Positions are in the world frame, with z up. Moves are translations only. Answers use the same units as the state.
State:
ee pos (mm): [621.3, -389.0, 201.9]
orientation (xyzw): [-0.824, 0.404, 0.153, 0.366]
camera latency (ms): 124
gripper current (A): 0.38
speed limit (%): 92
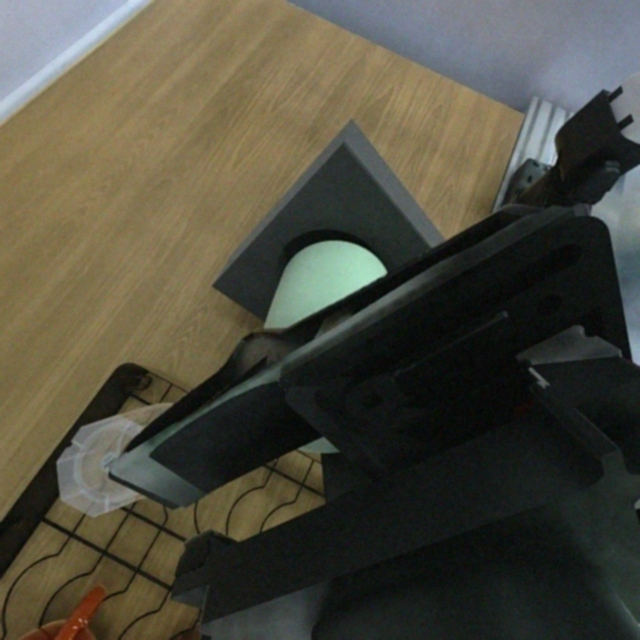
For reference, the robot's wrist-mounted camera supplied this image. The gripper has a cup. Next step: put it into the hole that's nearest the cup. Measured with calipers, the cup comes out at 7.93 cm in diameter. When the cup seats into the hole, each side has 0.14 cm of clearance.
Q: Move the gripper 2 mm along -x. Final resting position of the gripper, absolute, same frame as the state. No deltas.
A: [619.3, -389.0, 201.9]
